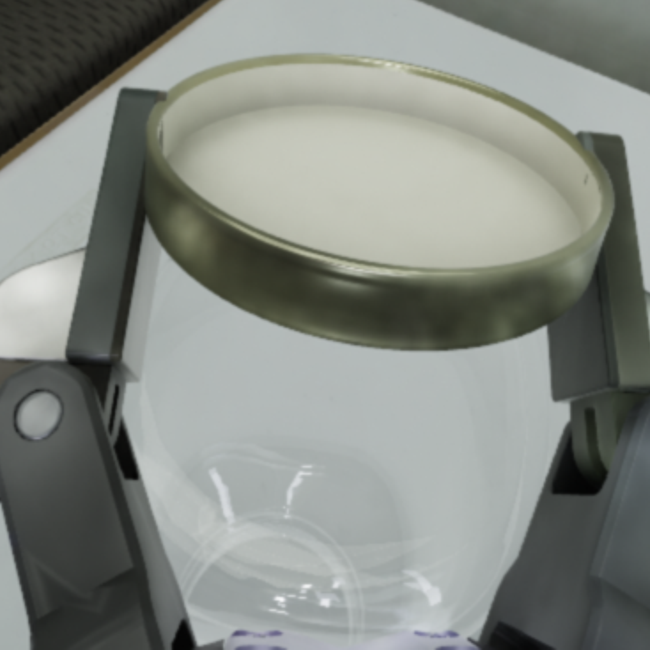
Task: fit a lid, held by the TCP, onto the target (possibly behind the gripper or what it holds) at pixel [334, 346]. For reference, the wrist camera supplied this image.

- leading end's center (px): [371, 200]
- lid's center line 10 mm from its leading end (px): [382, 141]
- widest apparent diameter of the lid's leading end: 452 px
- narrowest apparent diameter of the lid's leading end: 237 px
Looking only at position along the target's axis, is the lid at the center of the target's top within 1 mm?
no
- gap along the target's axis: 34.9 mm
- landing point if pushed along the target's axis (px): [340, 329]
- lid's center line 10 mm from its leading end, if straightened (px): [383, 154]
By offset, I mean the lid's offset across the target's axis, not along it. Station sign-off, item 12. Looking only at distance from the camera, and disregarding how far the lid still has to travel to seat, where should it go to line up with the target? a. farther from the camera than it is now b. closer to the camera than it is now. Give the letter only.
b
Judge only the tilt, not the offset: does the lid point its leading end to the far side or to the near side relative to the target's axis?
near side
